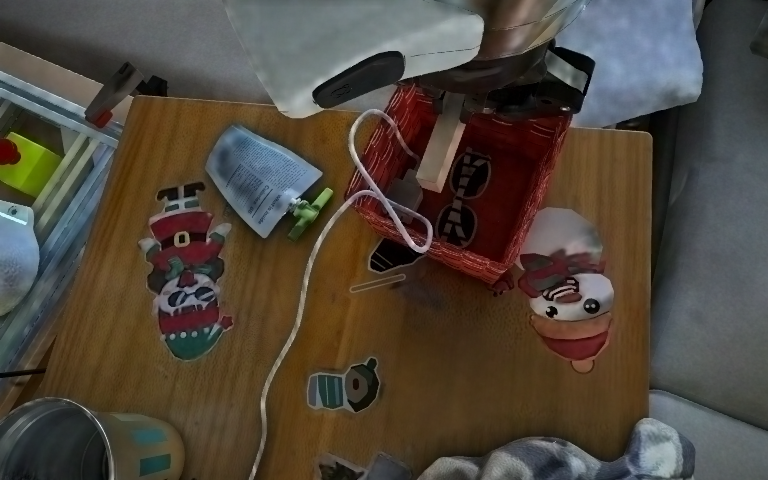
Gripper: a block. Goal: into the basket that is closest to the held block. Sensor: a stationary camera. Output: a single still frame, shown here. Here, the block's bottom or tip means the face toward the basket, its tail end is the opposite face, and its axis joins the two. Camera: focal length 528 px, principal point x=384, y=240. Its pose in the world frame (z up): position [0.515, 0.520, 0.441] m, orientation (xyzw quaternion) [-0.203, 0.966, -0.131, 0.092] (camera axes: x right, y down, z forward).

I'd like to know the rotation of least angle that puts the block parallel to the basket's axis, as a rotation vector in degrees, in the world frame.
[9, -3, 0]

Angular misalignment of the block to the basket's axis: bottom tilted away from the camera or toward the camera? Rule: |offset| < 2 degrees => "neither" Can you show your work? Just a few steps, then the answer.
Bottom at x=449, y=141
20 mm back along its center line: x=445, y=131
If it were straight, that would be at x=448, y=128
The difference has a component of 3.1 px toward the camera
At about 1.32 px/mm, that's 3.1 / 1.32 = 2.3 mm
Its tail end leans asin(2.3 / 20) = 7° that way, so its bottom points away from the camera
Answer: Away

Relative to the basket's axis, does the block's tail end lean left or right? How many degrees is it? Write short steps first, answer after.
Bottom at x=449, y=141
20 mm back along its center line: x=445, y=131
If it were straight, that would be at x=448, y=128
The difference has a component of 3.2 px left
At about 1.49 px/mm, that's 3.2 / 1.49 = 2.1 mm
Its tail end leans asin(2.1 / 20) = 6° that way, so its bottom points right
Answer: Left, 6 degrees

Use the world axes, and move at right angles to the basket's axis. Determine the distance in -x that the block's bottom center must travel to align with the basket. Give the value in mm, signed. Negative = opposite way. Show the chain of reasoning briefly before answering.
Move right ≈ 5.9 mm, along [-0.92, -0.39, 0.00]
Move away from the camera ≈ -6.9 mm, along [0.39, -0.92, 0.00]
x: 5.9 × -0.92 + -6.9 × 0.39 = -8.1 mm
Answer: 8.1

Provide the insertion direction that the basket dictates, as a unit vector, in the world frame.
[0.00, 0.00, -1.00]

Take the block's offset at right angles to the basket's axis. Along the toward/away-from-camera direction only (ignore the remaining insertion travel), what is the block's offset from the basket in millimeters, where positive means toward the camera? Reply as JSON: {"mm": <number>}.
{"mm": -6.9}

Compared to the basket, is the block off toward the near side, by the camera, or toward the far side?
Toward the far side, 6.9 mm.
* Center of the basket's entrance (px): x=457, y=160
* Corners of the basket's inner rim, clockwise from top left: x=412, y=66, x=570, y=117, x=508, y=268, x=344, y=203
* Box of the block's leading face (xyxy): [421, 91, 476, 193]
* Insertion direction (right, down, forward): [0.12, 0.29, 0.95]
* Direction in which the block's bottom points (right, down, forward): [0.23, 0.17, 0.96]
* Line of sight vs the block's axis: 22 degrees
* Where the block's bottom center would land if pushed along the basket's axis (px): x=449, y=152
